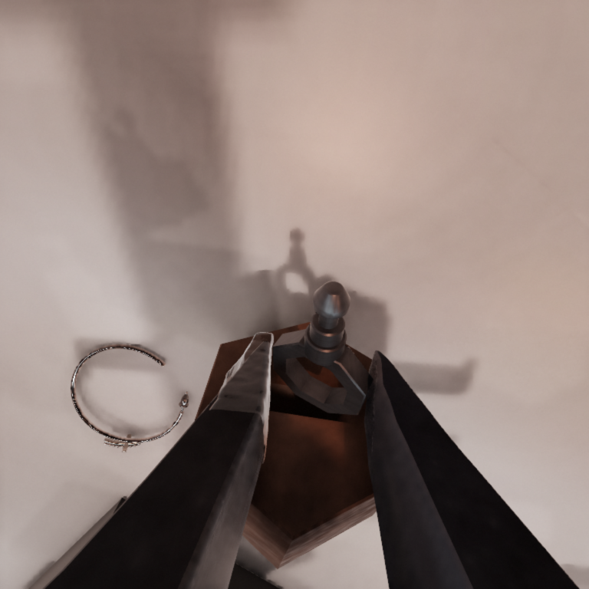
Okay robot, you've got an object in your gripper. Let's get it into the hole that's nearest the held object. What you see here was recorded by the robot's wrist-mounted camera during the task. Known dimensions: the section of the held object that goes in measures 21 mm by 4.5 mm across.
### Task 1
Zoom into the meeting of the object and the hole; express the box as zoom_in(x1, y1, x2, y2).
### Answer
zoom_in(180, 220, 460, 500)
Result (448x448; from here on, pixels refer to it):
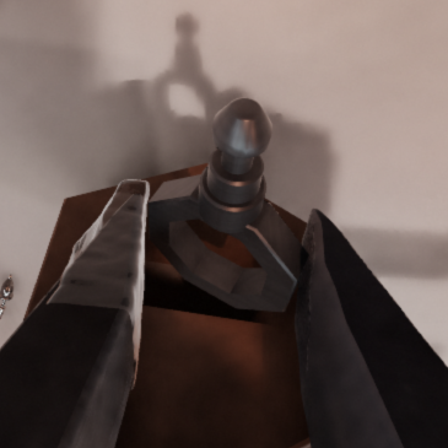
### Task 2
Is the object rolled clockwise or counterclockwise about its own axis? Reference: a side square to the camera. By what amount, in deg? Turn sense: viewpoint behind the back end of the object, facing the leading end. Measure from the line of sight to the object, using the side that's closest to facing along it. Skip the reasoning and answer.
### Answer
Clockwise, 19°
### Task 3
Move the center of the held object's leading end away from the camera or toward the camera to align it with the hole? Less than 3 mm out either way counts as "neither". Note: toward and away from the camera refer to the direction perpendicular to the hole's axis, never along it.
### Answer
neither
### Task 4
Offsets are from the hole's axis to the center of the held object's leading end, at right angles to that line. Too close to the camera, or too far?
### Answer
Too close.
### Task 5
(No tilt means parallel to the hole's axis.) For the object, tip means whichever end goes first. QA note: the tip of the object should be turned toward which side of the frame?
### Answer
Left
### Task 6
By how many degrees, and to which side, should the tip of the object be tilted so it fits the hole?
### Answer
4° to the left
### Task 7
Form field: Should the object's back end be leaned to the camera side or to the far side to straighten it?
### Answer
The back end should be leaned 7° to the far side.
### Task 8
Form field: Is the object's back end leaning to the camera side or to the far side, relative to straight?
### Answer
The back end leans 7° to the camera side.
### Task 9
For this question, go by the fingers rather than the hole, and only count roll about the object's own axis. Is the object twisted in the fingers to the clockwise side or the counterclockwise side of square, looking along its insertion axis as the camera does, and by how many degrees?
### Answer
the clockwise side, 27 degrees
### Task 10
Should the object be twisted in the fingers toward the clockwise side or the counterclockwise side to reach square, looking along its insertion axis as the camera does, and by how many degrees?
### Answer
the counterclockwise side, 27 degrees
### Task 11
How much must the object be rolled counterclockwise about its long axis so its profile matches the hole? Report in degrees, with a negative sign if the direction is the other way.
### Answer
25
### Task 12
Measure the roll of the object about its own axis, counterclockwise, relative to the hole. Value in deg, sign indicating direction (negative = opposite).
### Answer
-25
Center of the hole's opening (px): [197, 290]
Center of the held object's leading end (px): [216, 282]
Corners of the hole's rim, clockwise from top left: [125, 257], [270, 280], [272, 325], [117, 301]
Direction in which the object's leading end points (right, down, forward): [-0.03, 0.69, 0.72]
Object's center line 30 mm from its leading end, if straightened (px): [265, 134]
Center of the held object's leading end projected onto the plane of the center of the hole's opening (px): [208, 307]
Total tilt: 8°
